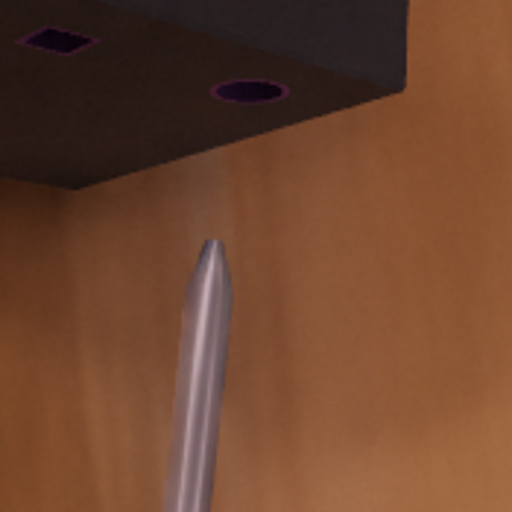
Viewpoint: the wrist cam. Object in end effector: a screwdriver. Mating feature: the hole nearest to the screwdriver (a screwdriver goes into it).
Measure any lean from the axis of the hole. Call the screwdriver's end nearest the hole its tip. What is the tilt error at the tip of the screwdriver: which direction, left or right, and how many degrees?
Right, 5.9°
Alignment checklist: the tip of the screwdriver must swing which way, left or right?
left
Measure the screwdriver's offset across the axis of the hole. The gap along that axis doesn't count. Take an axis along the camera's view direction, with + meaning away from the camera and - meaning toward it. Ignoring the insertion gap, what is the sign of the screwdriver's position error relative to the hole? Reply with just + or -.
-
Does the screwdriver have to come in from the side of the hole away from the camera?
No
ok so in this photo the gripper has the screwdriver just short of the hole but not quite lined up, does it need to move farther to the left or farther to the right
farther to the right
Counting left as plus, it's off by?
3 mm
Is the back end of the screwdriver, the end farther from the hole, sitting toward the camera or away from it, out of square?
Toward the camera
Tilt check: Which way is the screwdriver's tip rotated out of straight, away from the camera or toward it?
The tip is rotated 6.8° away from the camera.
